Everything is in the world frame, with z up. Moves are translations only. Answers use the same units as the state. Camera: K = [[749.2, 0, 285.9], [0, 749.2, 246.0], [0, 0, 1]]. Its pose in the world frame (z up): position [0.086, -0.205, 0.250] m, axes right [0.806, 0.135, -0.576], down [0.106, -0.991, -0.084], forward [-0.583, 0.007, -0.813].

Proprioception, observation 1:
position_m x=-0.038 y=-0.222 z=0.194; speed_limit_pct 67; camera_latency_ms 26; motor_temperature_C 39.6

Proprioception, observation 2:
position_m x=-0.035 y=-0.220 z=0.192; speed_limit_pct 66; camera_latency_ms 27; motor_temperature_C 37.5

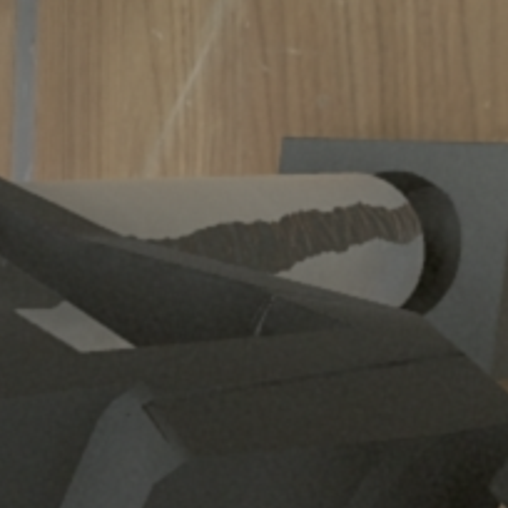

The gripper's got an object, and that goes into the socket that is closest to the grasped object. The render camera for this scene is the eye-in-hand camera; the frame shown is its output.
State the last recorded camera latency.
27 ms
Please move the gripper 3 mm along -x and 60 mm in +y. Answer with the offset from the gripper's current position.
x=-0.003 y=0.060 z=0.000
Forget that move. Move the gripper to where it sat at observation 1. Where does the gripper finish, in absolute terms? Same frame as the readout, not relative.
x=-0.038 y=-0.222 z=0.194
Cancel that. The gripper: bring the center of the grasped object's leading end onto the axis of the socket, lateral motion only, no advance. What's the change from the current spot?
x=0.008 y=0.001 z=0.000
